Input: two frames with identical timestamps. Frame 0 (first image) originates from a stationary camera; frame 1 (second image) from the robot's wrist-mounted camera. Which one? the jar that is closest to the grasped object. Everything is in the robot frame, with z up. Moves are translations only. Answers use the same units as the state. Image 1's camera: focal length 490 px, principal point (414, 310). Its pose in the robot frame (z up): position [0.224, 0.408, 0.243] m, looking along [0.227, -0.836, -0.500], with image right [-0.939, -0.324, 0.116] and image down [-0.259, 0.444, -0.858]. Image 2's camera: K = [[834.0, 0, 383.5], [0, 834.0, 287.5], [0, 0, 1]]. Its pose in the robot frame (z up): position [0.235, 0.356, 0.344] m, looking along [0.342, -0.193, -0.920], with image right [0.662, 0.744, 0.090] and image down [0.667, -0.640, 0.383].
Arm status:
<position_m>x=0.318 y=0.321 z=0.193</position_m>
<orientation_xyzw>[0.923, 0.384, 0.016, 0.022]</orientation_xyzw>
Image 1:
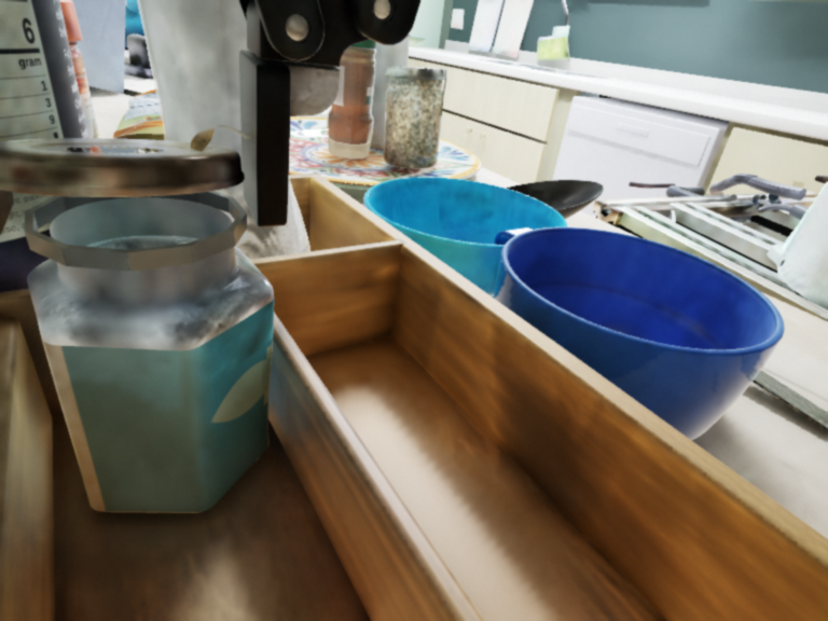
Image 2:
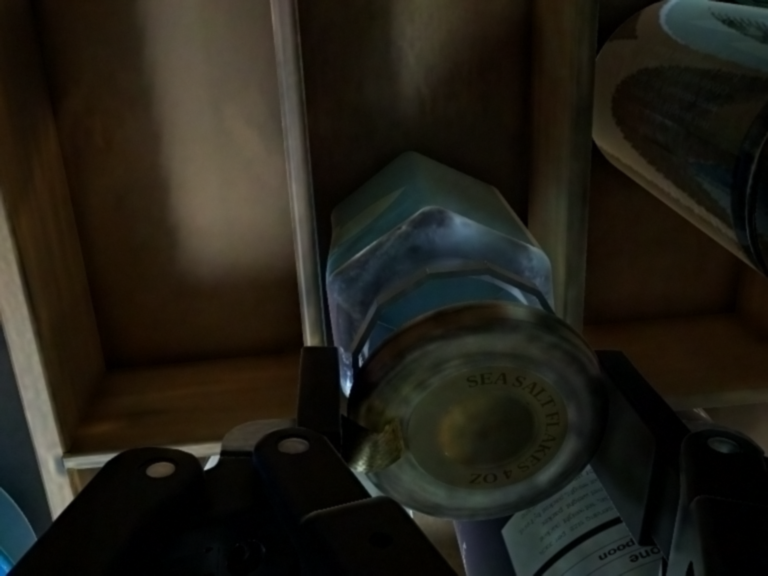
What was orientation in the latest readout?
[0.923, 0.384, 0.016, 0.022]

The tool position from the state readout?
x=0.318 y=0.321 z=0.193

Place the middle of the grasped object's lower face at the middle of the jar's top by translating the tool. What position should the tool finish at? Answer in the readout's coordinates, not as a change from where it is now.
x=0.313 y=0.323 z=0.187
